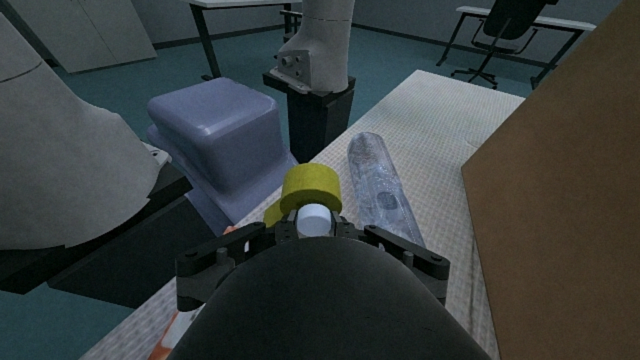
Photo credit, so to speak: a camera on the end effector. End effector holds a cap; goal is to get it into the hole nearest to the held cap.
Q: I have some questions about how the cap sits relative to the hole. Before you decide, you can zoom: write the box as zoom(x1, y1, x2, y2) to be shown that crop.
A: zoom(270, 160, 370, 260)
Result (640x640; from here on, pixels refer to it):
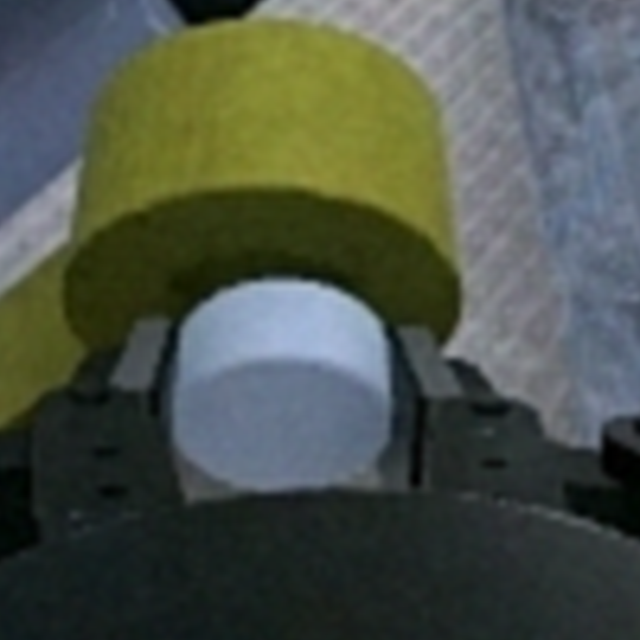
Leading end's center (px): [282, 348]
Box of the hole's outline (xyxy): [157, 250, 367, 368]
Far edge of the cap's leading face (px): [280, 414]
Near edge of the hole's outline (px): [263, 250]
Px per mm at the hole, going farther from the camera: 3.6
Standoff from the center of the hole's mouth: 0.7 cm
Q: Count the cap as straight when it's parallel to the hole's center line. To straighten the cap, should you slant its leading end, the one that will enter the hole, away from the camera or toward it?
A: toward
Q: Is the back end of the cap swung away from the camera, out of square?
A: No
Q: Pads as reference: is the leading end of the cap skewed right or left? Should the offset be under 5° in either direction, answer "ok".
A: ok
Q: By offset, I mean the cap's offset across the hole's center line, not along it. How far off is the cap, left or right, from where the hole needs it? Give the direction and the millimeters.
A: 3 mm right
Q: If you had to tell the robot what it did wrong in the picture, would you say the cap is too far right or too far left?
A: I'd say it's too far right.
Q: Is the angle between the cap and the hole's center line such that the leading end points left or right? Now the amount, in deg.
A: Left, 0.4°
